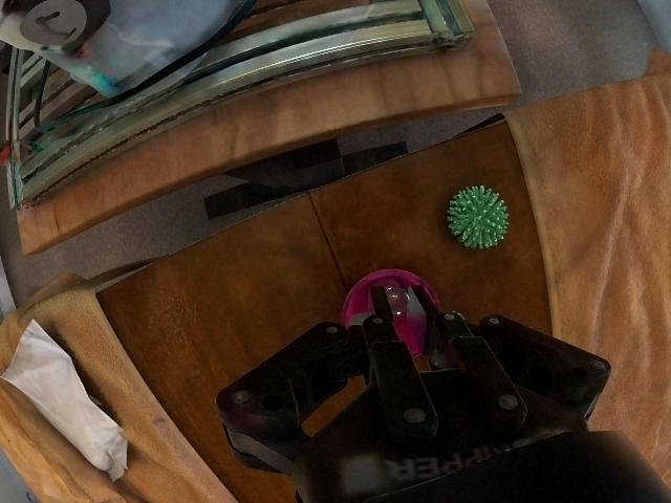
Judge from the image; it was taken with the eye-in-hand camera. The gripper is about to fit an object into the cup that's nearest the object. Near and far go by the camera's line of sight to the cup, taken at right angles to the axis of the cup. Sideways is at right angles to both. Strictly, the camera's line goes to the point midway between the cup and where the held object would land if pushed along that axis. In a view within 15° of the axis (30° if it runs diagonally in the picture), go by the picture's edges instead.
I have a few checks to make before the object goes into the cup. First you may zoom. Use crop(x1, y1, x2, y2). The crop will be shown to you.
crop(250, 180, 490, 420)
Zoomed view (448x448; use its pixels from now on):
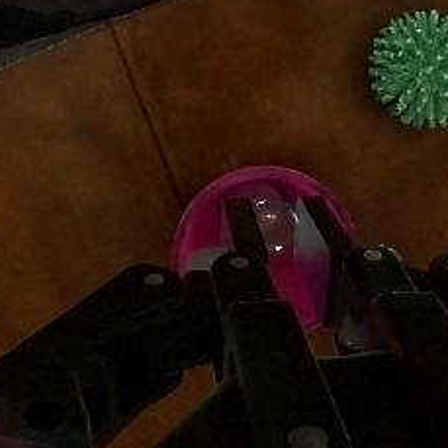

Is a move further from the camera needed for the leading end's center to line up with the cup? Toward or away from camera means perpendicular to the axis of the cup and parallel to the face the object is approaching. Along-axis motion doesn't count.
Yes

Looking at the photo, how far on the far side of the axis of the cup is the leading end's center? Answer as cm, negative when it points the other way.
-1.42
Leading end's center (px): (269, 222)
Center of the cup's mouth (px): (266, 262)
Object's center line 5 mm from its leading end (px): (272, 231)
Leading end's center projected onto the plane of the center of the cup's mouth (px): (265, 215)
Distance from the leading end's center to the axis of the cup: 1.53 cm
